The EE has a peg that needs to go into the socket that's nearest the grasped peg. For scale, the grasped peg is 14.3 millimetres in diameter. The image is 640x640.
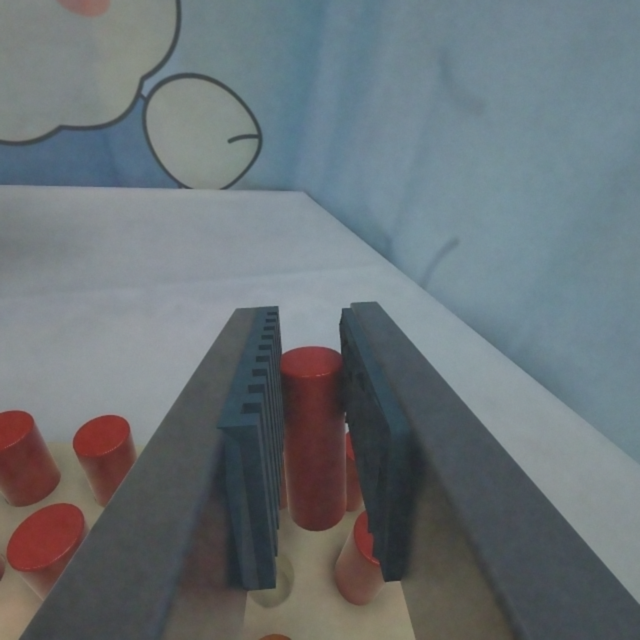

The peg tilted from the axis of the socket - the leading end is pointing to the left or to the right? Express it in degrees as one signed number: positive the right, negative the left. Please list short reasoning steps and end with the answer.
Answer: Leading end at (317, 506)
30 mm back along its center line: (312, 401)
If it were straight, that would be at (340, 431)
The difference has a component of 34.1 px to the left
At about 4.84 px/mm, that's 34.1 / 4.84 = 7.0 mm
Its back end leans asin(7.0 / 30) = 13° that way, so its leading end points to the right
Final answer: 13
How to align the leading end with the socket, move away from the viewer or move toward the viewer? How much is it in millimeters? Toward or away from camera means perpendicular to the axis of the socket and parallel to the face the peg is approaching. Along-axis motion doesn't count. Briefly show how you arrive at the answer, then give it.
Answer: Leading end at (317, 506), socket at (270, 577)
Gap along the axis ≈ 36.2 mm
Pushed straight in, it lands at (299, 564)
Its miss has a component of 20.9 px away from the viewer
Scale that way ≈ 3.88 px/mm
Offset = 20.9 / 3.88 = 5.4 mm
Final answer: toward, 5.4 mm
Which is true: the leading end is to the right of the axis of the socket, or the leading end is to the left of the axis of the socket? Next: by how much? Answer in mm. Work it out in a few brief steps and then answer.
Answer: Leading end at (317, 506), socket at (270, 577)
Gap along the axis ≈ 36.2 mm
Pushed straight in, it lands at (299, 564)
Its miss has a component of 24.8 px to the right
Scale that way ≈ 3.32 px/mm
Offset = 24.8 / 3.32 = 7.5 mm
Final answer: right, 7.5 mm
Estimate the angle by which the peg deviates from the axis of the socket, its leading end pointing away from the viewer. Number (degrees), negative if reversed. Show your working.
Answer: If it were straight, the peg would be seen about 27° from end-on
It's seen about 42° from end-on
Its back end leans 42 - 27 = 15° away from the viewer, so its leading end points toward the viewer
Final answer: -15
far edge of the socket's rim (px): (278, 551)
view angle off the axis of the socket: 18°
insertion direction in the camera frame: [-0.15, 0.80, 0.58]
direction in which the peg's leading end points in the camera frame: [0.03, 0.94, 0.33]
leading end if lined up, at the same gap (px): (281, 519)
